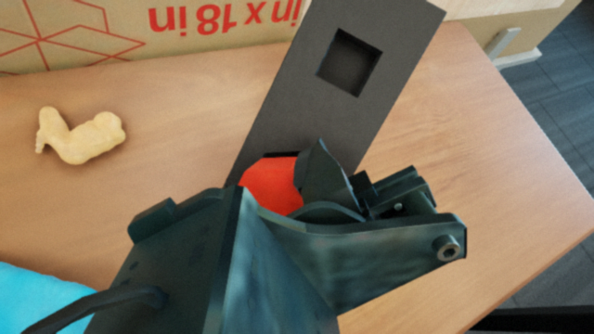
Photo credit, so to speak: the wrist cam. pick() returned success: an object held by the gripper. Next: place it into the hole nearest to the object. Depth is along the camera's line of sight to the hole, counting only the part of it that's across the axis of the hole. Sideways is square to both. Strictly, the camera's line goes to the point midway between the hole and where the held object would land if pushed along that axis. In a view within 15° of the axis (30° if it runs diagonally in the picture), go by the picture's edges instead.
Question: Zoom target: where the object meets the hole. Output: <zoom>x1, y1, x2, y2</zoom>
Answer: <zoom>190, 110, 350, 270</zoom>
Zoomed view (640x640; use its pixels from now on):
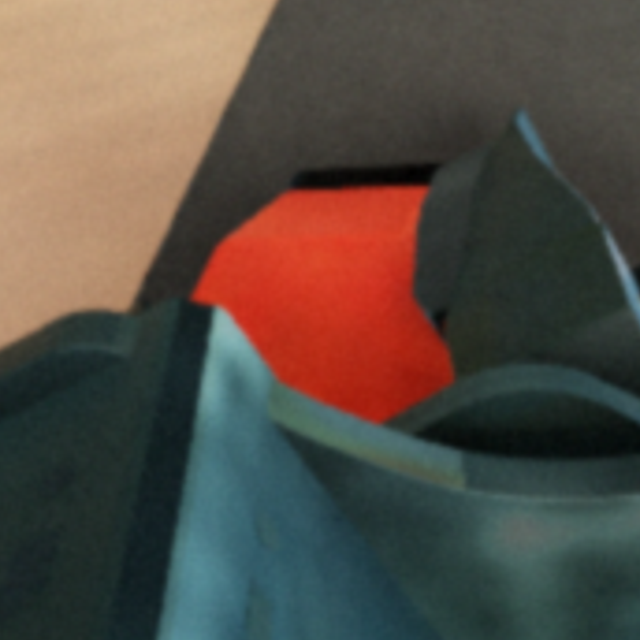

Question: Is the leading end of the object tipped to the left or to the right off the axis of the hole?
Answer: right

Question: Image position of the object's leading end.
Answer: (371, 318)

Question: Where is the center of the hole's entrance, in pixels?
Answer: (381, 290)

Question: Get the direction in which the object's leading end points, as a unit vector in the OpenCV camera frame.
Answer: [0.11, -0.20, 0.97]

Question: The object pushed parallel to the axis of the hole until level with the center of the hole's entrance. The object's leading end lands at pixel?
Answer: (382, 291)

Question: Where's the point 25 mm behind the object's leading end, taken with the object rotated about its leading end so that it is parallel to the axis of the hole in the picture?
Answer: (342, 393)
